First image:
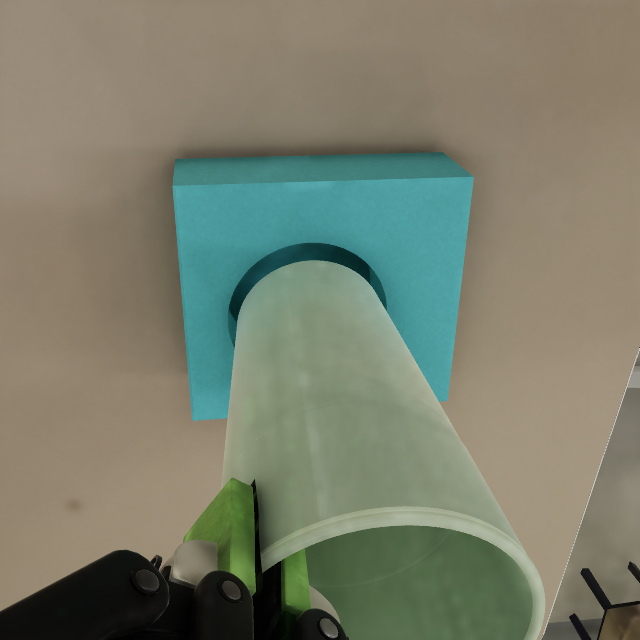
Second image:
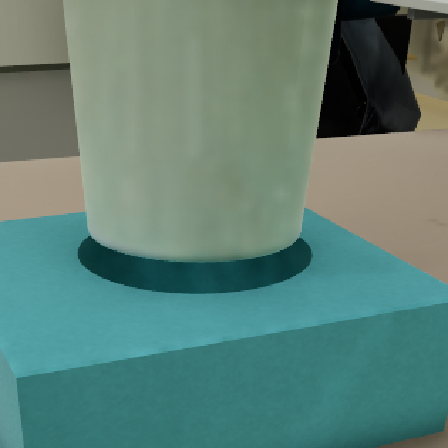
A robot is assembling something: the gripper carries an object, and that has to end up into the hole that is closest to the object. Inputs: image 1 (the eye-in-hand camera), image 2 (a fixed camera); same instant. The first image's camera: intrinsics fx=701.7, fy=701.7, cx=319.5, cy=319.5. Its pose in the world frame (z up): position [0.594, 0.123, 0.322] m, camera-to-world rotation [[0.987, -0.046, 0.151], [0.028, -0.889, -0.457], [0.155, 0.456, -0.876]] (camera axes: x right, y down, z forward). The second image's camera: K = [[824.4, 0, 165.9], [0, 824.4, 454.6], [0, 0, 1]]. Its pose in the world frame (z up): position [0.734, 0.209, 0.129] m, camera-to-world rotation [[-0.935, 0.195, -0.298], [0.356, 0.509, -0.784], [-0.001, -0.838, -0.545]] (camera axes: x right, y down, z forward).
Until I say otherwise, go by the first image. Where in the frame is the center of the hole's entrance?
[308, 318]
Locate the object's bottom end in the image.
[310, 324]
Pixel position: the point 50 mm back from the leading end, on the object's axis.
[324, 390]
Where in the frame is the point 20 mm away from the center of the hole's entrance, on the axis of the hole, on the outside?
[315, 339]
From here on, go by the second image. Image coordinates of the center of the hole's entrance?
[194, 249]
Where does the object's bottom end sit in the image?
[193, 234]
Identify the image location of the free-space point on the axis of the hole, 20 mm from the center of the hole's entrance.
[195, 184]
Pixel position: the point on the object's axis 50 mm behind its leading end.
[198, 54]
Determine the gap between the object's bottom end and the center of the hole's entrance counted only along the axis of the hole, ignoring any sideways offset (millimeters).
4.6 mm
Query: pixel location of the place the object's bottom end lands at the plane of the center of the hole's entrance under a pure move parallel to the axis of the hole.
[193, 248]
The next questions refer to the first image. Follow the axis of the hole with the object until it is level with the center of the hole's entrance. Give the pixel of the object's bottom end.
[308, 319]
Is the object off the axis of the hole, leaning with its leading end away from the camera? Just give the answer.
no
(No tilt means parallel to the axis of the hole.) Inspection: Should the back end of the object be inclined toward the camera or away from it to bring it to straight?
The back end should be inclined 2° toward the camera.
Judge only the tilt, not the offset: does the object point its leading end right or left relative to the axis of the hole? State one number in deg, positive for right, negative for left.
3
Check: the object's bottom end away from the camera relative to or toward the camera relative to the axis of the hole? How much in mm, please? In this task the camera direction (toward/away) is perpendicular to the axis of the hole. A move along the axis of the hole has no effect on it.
away, 0.7 mm
